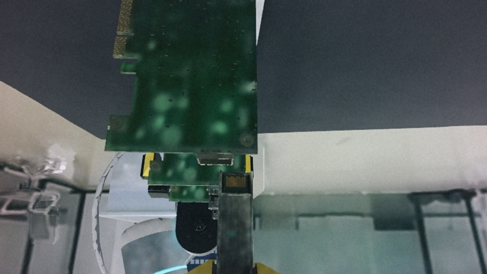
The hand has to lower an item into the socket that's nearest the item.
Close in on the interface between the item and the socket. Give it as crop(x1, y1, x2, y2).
crop(150, 104, 320, 274)
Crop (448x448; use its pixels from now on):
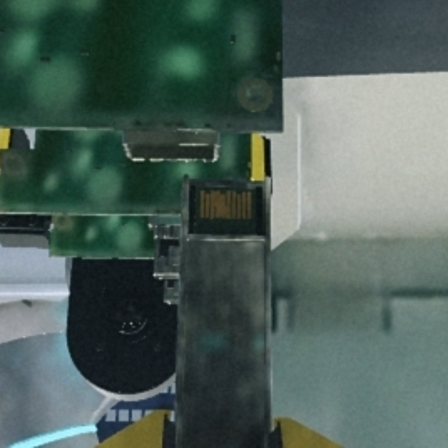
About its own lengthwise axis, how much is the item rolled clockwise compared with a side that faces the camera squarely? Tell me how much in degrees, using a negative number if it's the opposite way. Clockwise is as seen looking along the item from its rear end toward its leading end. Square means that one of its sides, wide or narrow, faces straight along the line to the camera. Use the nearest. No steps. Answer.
4
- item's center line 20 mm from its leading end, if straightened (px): (223, 308)
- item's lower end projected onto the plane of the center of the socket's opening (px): (225, 146)
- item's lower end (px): (225, 177)
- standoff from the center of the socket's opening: 5.1 mm
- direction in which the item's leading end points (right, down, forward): [0.00, -0.94, 0.34]
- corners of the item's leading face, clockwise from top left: (182, 169), (271, 172), (265, 184), (181, 182)
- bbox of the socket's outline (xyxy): [127, 143, 215, 159]
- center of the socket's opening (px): (172, 151)
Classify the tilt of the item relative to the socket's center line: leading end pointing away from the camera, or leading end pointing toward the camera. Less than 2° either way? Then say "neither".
neither
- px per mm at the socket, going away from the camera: 1.5
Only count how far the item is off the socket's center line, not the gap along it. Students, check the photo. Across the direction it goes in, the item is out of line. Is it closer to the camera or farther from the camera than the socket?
Closer
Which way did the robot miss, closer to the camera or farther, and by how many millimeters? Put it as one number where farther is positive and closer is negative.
-4.4 mm
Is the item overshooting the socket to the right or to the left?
right
